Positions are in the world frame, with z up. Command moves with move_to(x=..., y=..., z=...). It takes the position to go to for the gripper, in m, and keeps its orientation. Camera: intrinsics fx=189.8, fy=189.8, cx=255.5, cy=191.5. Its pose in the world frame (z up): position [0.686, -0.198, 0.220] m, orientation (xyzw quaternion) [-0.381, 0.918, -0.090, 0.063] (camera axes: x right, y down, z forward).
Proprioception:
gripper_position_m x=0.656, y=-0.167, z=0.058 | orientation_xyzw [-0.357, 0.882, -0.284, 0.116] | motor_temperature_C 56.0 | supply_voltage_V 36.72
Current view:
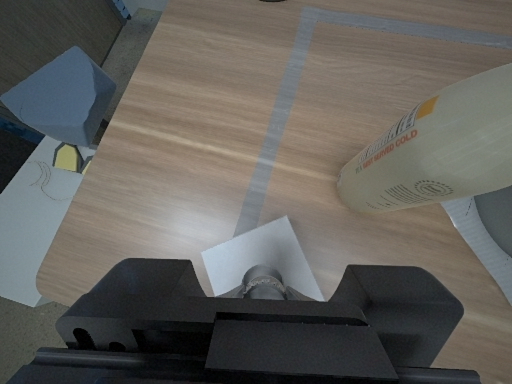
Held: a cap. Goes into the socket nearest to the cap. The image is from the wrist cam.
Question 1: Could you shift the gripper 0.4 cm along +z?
move_to(x=0.656, y=-0.167, z=0.062)
